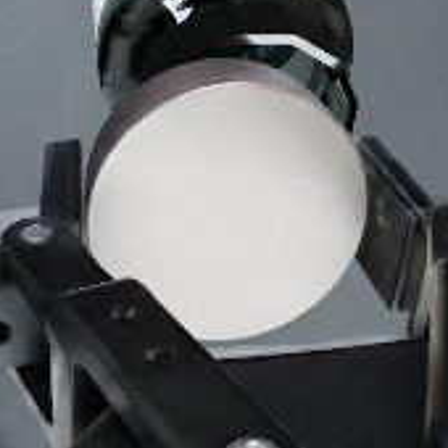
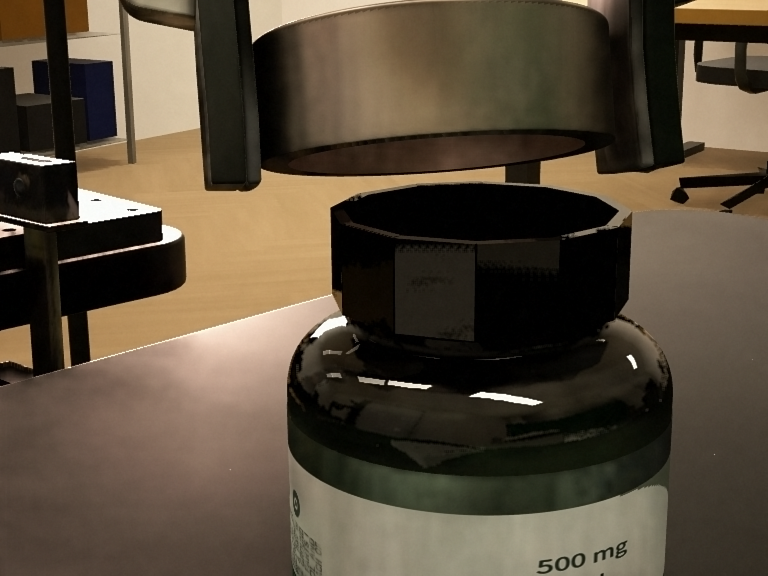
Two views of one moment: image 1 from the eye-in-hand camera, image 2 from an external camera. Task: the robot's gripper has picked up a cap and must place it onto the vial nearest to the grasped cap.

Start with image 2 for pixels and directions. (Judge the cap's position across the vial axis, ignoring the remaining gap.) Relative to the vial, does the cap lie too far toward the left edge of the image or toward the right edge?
It lies too far toward the left edge.
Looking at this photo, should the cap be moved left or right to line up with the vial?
It should be moved right.
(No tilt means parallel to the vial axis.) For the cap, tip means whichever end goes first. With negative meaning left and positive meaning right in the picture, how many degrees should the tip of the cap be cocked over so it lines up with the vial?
-4°
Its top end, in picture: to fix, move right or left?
right
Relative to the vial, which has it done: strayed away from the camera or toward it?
toward
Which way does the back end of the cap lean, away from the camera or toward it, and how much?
Away from the camera, 16 degrees.
